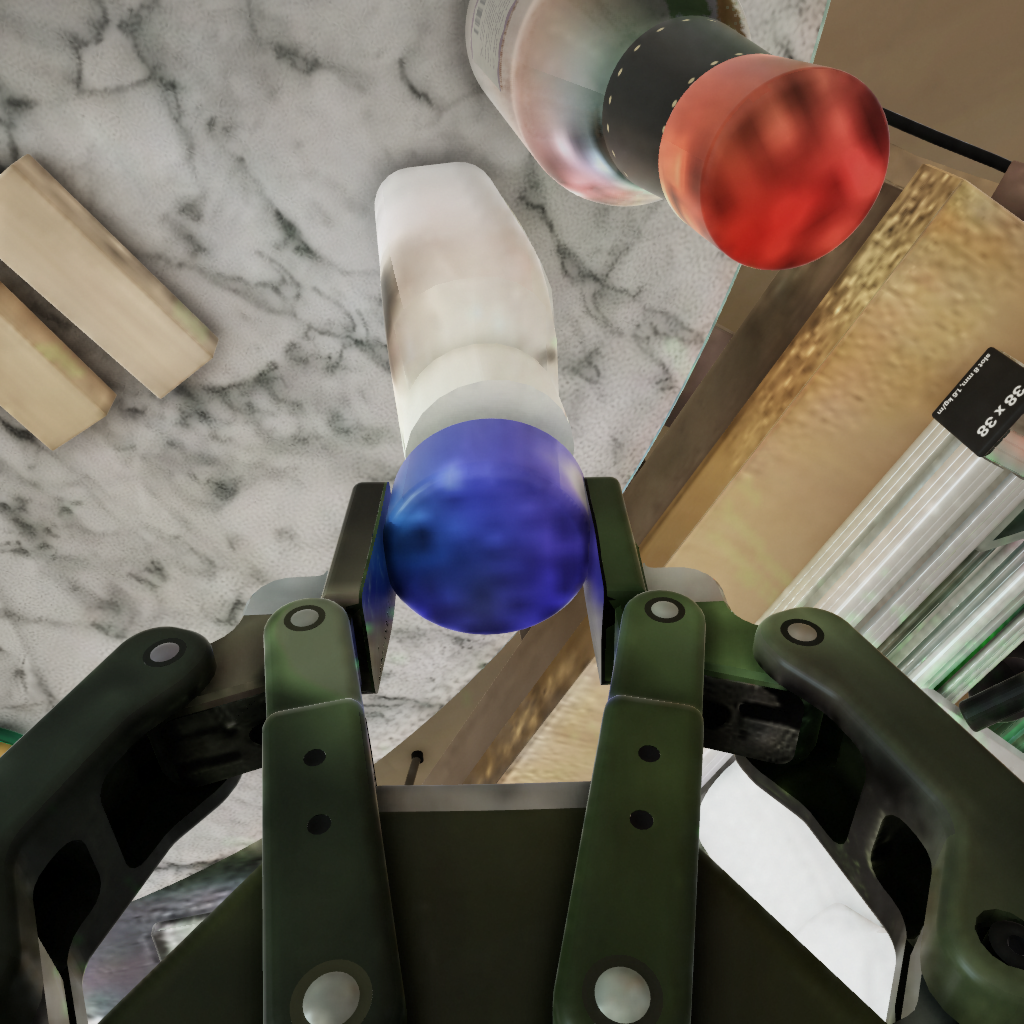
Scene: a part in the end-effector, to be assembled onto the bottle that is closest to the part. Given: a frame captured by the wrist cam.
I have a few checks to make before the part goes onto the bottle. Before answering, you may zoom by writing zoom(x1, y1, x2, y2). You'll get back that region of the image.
zoom(350, 340, 660, 650)
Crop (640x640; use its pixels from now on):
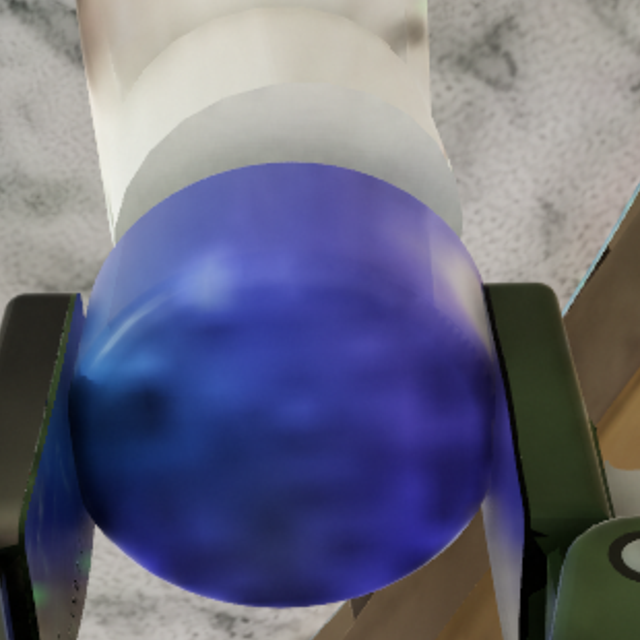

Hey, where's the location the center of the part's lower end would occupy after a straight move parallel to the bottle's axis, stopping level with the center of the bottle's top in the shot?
[272, 272]

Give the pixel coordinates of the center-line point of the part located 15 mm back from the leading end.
[287, 439]

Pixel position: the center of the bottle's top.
[288, 245]

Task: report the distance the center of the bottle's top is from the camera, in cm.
17.4 cm

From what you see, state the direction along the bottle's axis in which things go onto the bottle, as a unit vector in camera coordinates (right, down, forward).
[-0.15, -0.57, 0.81]

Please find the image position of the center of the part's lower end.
[288, 341]

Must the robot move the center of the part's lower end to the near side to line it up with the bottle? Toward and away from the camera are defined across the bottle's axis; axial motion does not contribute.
Yes

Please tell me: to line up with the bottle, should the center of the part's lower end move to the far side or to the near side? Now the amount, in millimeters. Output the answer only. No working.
Near side, 2.7 mm

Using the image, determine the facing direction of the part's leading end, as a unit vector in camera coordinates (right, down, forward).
[-0.02, -0.59, 0.81]

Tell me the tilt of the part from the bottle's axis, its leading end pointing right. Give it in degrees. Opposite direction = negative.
8

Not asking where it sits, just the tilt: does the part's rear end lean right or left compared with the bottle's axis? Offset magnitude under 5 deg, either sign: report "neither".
Left

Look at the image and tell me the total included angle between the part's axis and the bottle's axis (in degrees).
8 deg
